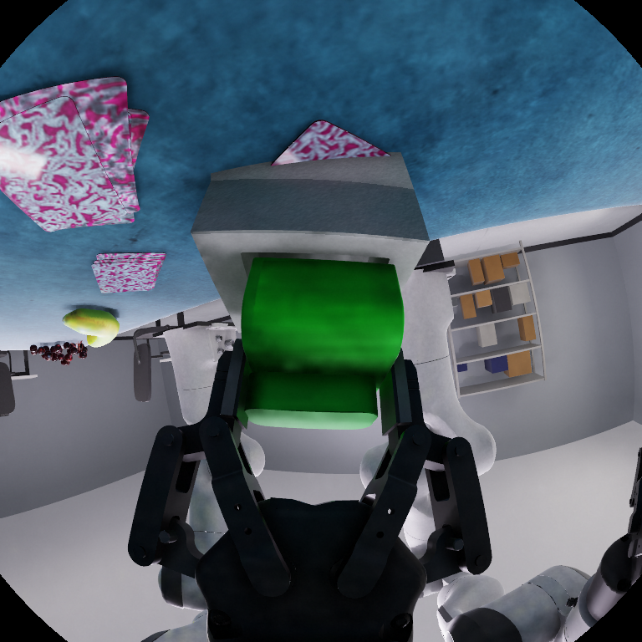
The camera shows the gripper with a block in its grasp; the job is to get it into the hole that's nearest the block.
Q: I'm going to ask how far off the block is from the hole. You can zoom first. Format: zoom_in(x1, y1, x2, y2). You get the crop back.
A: zoom_in(180, 210, 500, 530)
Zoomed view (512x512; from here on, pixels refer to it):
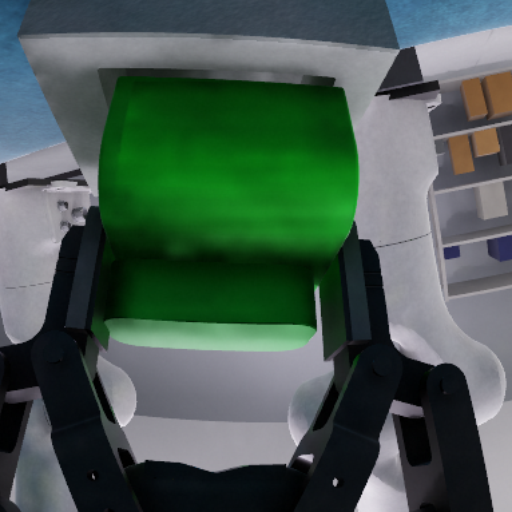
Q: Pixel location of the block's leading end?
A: (226, 154)
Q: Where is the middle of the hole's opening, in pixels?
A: (212, 134)
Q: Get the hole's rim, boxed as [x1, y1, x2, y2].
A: [96, 67, 336, 180]
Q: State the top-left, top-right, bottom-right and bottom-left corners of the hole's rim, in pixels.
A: (96, 67), (336, 77), (291, 180), (128, 175)
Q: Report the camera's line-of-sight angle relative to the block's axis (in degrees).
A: 51 deg
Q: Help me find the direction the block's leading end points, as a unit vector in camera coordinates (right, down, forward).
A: [0.02, -0.81, 0.59]
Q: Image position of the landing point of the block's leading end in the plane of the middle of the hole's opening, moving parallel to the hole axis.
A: (226, 133)
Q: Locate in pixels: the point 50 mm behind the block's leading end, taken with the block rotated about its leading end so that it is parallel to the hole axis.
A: (224, 315)
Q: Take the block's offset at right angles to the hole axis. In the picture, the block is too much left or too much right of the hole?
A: Too much right
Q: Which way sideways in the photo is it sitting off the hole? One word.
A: right
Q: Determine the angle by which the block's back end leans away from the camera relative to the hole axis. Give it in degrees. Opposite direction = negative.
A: -11
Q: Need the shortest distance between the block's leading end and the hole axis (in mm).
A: 4.3 mm
